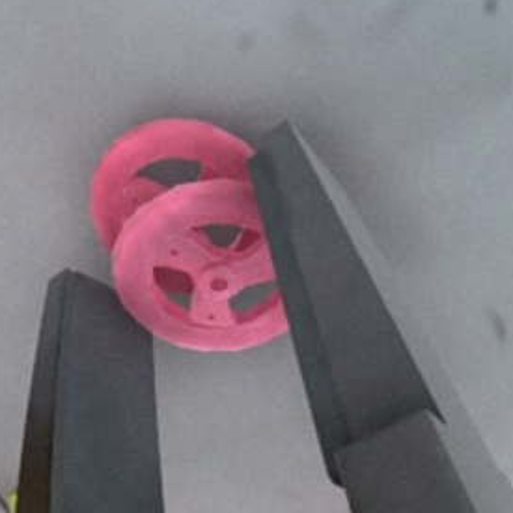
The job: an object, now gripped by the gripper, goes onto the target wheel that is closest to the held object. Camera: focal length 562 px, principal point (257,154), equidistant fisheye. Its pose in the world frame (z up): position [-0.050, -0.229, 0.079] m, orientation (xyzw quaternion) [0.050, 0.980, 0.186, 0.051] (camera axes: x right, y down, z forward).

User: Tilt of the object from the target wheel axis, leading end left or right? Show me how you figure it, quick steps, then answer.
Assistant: Leading end at (218,262)
10 mm back along its center line: (220,309)
If it were straight, that would be at (207,303)
The difference has a component of 14.3 px right
At about 7.54 px/mm, that's 14.3 / 7.54 = 1.9 mm
Its tail end leans asin(1.9 / 10) = 11° that way, so its leading end points left
=> Left
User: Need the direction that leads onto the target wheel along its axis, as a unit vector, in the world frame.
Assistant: [0.00, 0.00, -1.00]
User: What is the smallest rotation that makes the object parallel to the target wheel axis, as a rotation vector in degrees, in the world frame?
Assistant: [7, 9, 0]
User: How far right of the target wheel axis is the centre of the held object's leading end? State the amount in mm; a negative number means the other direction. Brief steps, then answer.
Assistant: Leading end at (218,262), target wheel at (179,220)
Gap along the axis ≈ 5.0 mm
Pushed straight on, it lands at (222,245)
Its miss has a component of 48.8 px right
Scale that way ≈ 6.5 px/mm
Offset = 48.8 / 6.5 = 7.5 mm
=> 7.5
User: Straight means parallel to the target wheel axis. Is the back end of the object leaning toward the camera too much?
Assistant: No
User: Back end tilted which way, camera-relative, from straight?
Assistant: Away from the camera.
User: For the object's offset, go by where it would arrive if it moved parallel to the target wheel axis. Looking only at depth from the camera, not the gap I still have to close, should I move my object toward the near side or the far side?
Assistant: Toward the near side.
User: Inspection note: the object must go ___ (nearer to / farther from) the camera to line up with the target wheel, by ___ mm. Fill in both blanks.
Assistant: Nearer to, 1.8 mm
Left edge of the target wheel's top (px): (89,187)
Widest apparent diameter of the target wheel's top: 193 px
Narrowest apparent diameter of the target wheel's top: 166 px
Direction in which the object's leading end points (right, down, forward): [-0.08, -0.47, 0.88]
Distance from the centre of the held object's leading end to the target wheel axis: 7.7 mm
